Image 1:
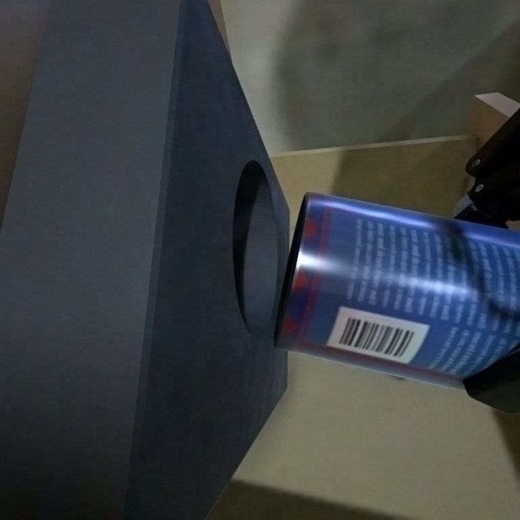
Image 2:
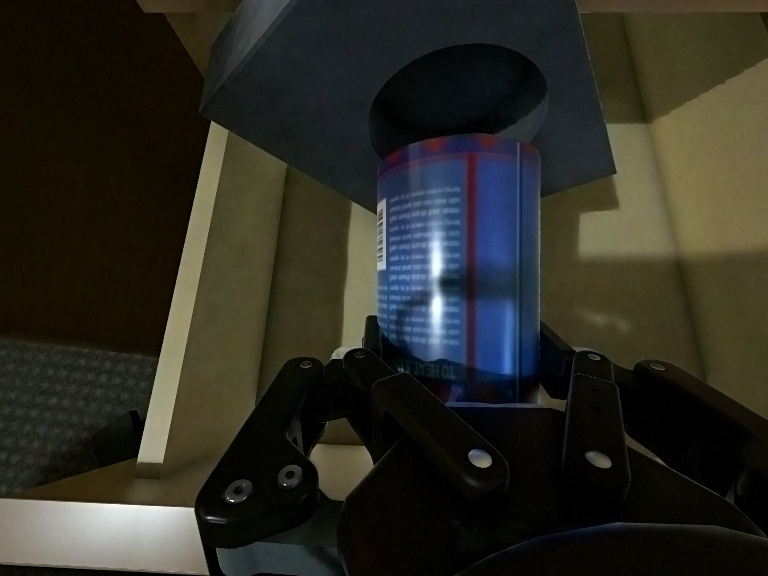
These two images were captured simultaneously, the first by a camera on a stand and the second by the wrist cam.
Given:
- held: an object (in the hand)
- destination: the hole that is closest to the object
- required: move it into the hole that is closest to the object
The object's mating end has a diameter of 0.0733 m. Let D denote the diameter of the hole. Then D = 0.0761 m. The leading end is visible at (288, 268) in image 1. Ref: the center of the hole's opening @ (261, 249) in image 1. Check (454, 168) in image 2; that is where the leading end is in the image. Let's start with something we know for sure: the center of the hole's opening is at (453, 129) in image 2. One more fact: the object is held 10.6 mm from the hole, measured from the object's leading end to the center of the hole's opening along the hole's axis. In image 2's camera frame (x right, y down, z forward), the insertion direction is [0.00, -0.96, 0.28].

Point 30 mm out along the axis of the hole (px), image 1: (330, 248)
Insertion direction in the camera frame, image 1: [-0.97, 0.01, 0.24]
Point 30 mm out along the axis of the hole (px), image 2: (457, 188)
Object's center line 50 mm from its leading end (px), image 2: (454, 274)
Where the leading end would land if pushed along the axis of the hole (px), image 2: (453, 149)
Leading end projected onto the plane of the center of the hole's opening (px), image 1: (266, 268)

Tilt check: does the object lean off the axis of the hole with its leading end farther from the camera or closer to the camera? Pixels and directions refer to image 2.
Closer

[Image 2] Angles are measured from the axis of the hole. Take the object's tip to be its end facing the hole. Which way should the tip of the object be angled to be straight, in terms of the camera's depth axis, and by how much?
Away from the camera, 16°

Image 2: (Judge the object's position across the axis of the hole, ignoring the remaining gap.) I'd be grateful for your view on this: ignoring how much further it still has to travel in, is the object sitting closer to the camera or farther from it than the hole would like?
farther

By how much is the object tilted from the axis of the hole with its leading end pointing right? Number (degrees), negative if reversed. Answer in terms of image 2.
+4

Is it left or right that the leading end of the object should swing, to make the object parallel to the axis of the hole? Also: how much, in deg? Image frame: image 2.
Left, 4°
